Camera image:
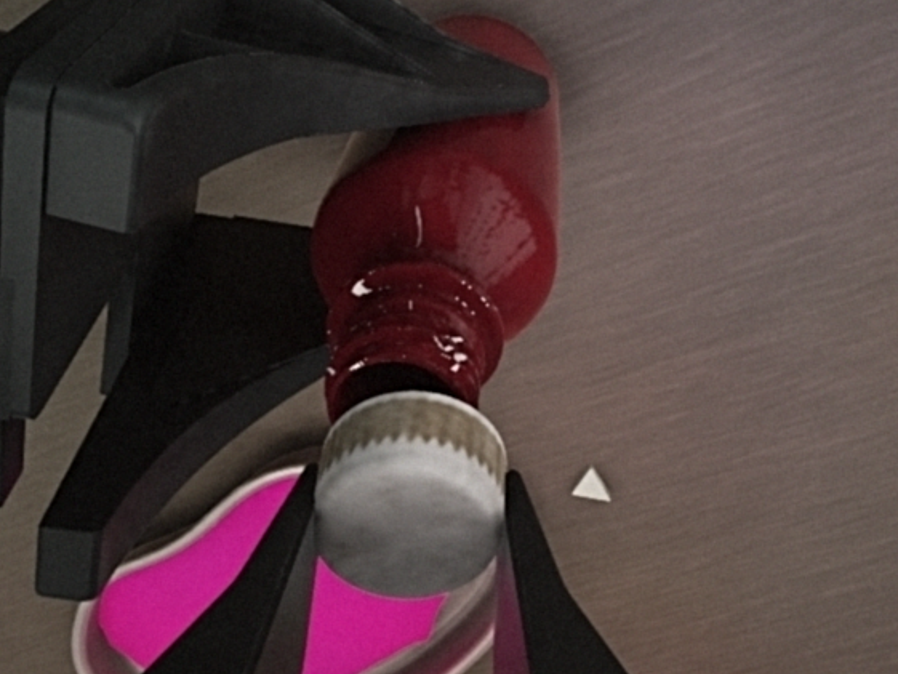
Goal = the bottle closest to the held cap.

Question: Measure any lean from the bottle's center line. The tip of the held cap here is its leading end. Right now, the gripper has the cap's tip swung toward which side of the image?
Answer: Left
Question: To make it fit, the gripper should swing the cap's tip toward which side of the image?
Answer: Right
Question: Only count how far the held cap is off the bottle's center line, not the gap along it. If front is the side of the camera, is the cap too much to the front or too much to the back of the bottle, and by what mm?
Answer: Too much to the back, 3.8 mm.
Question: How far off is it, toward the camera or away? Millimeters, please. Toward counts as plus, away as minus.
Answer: -3.8 mm
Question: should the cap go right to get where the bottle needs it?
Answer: no
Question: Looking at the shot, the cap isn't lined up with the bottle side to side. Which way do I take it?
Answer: Left
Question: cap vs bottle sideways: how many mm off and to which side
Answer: 4.6 mm, right
